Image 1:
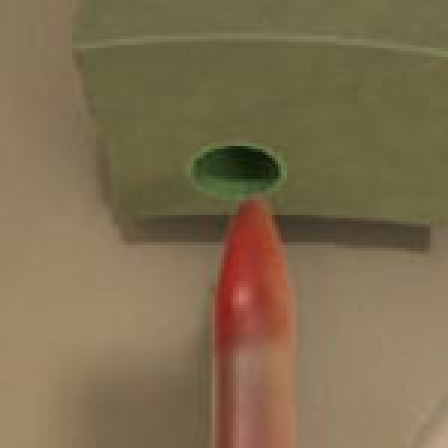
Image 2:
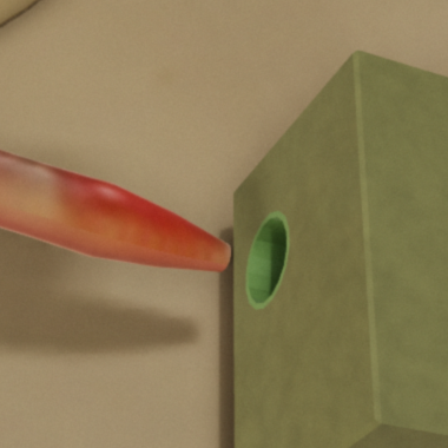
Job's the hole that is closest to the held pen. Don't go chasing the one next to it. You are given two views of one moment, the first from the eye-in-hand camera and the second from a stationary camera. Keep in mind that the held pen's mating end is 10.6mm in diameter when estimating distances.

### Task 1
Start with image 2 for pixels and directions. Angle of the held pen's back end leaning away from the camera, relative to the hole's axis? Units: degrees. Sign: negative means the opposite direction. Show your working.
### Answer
If it were straight, the held pen would be seen about 69° from end-on
It's seen about 63° from end-on
Its back end leans 69 - 63 = 6° toward the camera, so its leading end points away from the camera
=> -6

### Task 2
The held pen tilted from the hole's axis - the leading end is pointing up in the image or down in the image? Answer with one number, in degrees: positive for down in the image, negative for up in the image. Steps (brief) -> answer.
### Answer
Leading end at [223, 257]
30 mm back along its center line: [34, 199]
If it were straight, that would be at [23, 213]
The difference has a component of 16.2 px up in the image
At about 7.36 px/mm, that's 16.2 / 7.36 = 2.2 mm
Its back end leans asin(2.2 / 30) = 4° that way, so its leading end points down in the image
=> +4

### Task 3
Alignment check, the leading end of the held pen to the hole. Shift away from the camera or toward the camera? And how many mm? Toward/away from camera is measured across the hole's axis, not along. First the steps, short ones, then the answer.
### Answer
Image 2: leading end at [223, 257], hole at [267, 260]
Image 1: leading end at [252, 204], hole at [236, 172]
Let g be the gap along the axis, d the offset away from image 2's camera, and s the offset downward in image 2
s ≈ 1.1 mm
In image 2 it looks 6.3 mm out along the axis: 0.92 g + 0.38 d = 6.3
In image 1 it looks 2.4 mm across the axis (right is positive): -0.53 d + 0.85 s = 2.4
Solving: g = 8.0 mm, d = -2.8 mm
=> 2.8 mm away
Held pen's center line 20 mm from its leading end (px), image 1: [252, 309]
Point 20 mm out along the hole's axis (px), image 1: [235, 276]
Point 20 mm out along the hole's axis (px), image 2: [141, 232]
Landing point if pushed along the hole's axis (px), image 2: [272, 268]
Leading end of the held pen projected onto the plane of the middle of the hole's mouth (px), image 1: [252, 165]
